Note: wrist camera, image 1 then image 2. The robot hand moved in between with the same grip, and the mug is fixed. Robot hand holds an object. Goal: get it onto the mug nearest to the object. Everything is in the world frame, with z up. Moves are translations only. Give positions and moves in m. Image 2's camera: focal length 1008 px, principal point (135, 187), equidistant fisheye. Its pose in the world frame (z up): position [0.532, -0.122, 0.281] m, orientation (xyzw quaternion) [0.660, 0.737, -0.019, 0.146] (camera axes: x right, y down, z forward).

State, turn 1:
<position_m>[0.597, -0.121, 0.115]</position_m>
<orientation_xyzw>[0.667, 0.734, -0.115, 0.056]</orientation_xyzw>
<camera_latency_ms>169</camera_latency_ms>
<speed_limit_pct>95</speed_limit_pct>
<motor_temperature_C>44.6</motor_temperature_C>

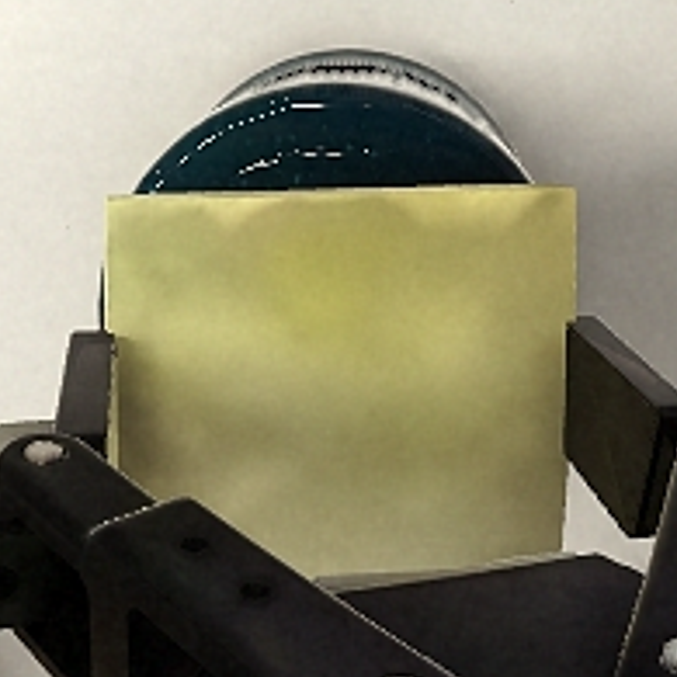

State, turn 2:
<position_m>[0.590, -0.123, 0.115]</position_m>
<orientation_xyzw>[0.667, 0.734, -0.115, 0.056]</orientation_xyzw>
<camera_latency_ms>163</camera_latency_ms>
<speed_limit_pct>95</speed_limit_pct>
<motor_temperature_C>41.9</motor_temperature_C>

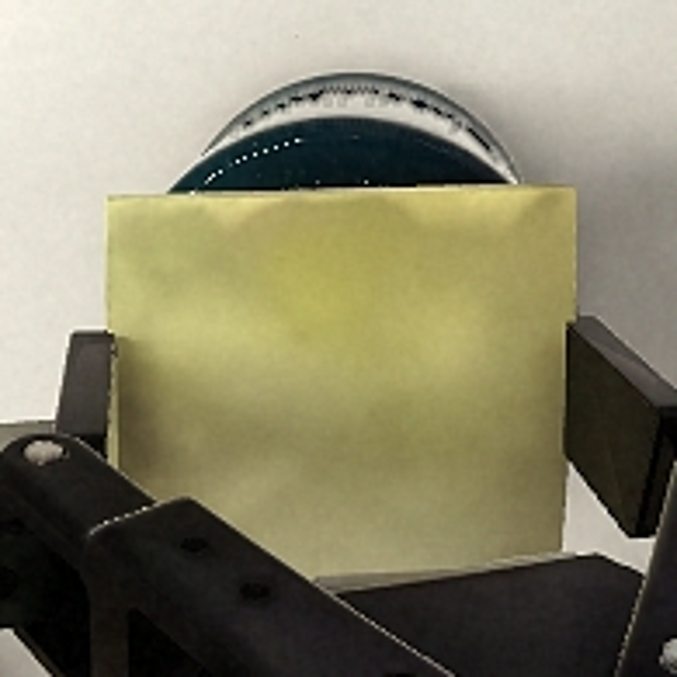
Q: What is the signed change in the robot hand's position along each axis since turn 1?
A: [-0.007, -0.002, 0.000]
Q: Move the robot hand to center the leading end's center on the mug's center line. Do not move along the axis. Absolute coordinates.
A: [0.590, -0.123, 0.115]
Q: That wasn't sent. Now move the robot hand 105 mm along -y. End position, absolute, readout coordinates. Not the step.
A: [0.590, -0.228, 0.115]
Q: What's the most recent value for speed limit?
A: 95%
